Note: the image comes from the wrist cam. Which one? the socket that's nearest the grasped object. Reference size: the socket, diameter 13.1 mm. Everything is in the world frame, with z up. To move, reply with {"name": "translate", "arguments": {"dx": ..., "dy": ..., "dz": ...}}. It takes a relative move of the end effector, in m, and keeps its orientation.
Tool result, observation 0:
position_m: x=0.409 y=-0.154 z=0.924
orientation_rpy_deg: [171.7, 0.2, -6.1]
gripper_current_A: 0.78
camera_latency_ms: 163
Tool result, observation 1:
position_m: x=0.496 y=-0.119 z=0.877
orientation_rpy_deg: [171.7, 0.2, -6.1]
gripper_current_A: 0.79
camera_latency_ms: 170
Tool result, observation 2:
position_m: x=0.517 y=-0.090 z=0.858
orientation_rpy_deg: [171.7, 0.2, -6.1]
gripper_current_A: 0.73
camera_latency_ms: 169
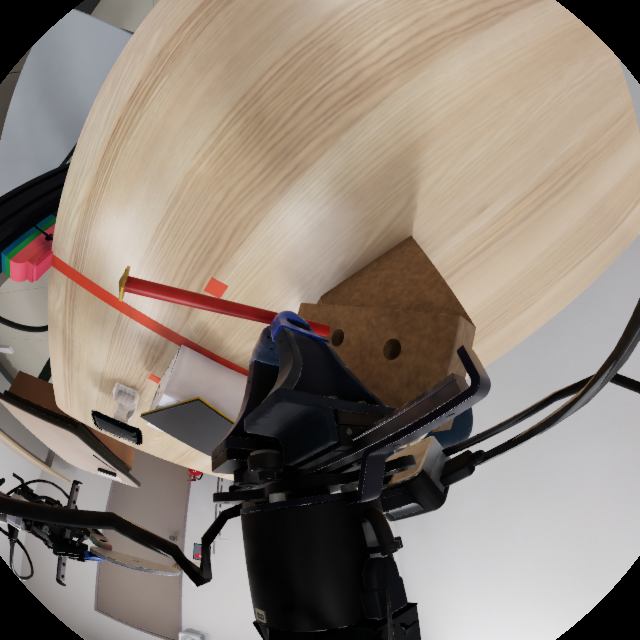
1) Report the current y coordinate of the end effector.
-0.090 m
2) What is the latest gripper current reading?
0.73 A
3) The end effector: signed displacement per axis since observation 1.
x=0.021 y=0.029 z=-0.019
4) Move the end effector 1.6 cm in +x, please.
{"name": "translate", "arguments": {"dx": 0.016, "dy": 0.000, "dz": 0.000}}
